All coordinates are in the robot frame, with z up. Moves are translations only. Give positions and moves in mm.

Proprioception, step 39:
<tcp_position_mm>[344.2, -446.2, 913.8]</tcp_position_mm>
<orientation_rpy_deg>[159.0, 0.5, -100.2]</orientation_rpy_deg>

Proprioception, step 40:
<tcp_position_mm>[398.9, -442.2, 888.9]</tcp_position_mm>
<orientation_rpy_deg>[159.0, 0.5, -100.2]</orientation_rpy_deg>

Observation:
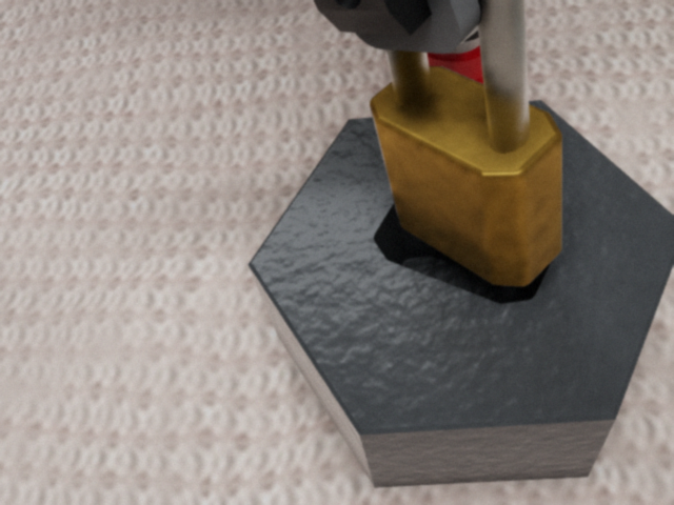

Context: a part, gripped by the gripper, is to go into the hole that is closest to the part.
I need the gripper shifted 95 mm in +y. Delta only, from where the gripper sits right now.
[0.0, 95.0, 0.0]
